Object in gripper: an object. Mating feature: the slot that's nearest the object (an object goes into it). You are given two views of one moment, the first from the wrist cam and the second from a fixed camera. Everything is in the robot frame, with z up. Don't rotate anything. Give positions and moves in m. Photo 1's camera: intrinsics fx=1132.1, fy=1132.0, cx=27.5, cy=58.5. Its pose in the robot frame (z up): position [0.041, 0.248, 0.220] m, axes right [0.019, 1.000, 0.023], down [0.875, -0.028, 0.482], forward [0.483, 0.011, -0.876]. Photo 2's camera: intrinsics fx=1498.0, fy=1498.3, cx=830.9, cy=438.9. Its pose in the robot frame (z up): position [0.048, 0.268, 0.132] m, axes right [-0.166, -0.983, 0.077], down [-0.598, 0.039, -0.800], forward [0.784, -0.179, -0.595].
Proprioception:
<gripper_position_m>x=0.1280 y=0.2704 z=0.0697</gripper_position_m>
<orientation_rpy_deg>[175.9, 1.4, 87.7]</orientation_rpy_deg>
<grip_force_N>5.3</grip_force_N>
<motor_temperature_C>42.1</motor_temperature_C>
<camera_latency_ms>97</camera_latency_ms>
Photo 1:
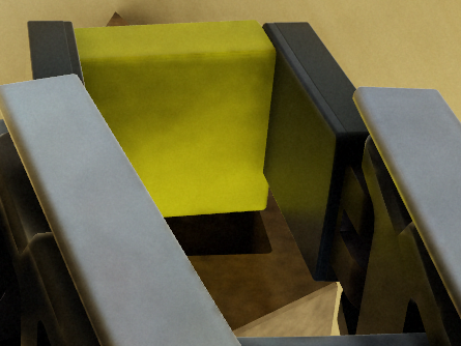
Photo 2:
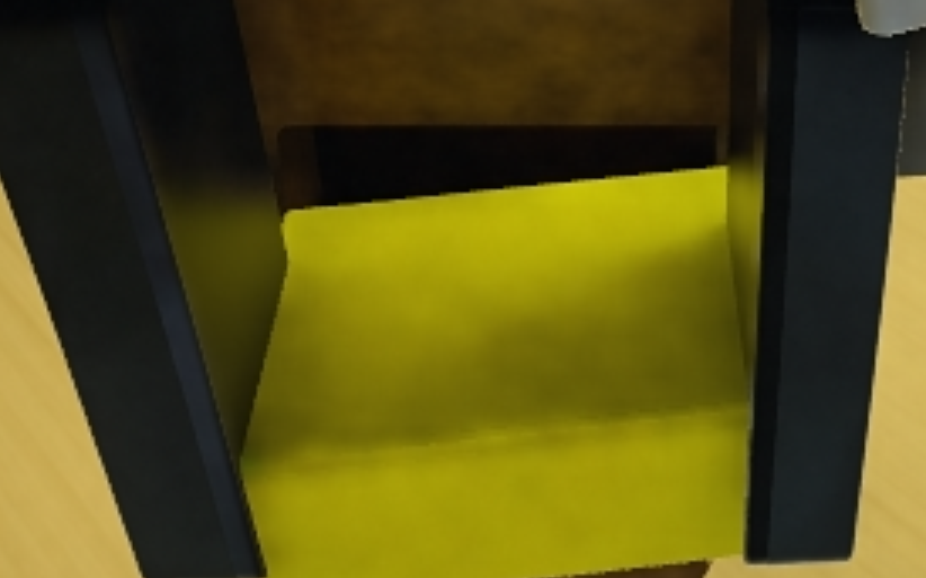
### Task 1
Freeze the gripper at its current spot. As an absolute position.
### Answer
x=0.1280 y=0.2704 z=0.0697

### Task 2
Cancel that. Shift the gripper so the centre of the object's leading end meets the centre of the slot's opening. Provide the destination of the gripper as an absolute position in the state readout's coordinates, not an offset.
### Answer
x=0.1334 y=0.2710 z=0.0706

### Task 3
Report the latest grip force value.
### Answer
5.3 N
